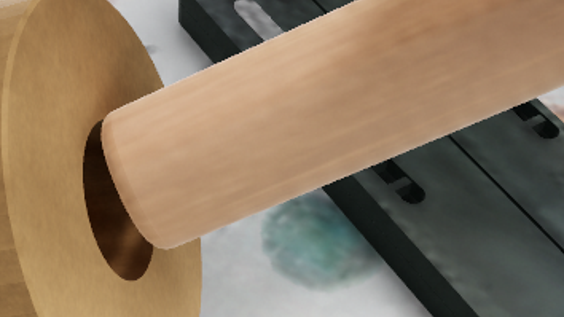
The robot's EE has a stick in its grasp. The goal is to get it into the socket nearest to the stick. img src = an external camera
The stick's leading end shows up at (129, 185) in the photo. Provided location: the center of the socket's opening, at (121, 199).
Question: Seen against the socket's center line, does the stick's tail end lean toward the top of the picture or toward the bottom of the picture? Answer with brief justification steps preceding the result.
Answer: Leading end at (129, 185)
50 mm back along its center line: (397, 69)
If it were straight, that would be at (413, 132)
The difference has a component of 67.2 px toward the top of the picture
At about 6.14 px/mm, that's 67.2 / 6.14 = 10.9 mm
Its tail end leans asin(10.9 / 50) = 13° that way, so its leading end points toward the bottom of the picture
So: Up

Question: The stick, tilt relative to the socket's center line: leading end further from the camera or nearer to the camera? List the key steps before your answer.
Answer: If it were straight, the stick would be seen about 67° from end-on
It's seen about 78° from end-on
Its tail end leans 78 - 67 = 11° further from the camera, so its leading end points nearer to the camera
So: Nearer

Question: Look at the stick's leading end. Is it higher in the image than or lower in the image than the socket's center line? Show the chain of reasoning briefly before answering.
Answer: Leading end at (129, 185), socket at (121, 199)
Gap along the axis ≈ 3.1 mm
Pushed straight in, it lands at (113, 188)
Its miss has a component of 12.4 px toward the top of the picture
Scale that way ≈ 5.66 px/mm
Offset = 12.4 / 5.66 = 2.2 mm
So: Higher

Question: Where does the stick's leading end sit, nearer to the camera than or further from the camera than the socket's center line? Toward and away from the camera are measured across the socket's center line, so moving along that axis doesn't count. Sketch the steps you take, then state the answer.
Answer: Leading end at (129, 185), socket at (121, 199)
Gap along the axis ≈ 3.1 mm
Pushed straight in, it lands at (113, 188)
Its miss has a component of 5.8 px nearer to the camera
Scale that way ≈ 2.31 px/mm
Offset = 5.8 / 2.31 = 2.5 mm
So: Nearer
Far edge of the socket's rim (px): (151, 193)
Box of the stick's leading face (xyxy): [96, 119, 159, 251]
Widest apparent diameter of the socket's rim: 164 px
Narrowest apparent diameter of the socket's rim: 66 px
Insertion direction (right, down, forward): [-0.93, 0.16, 0.34]
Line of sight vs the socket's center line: 66 deg
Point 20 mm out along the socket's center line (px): (226, 180)
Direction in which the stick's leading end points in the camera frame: [-0.91, 0.38, 0.16]
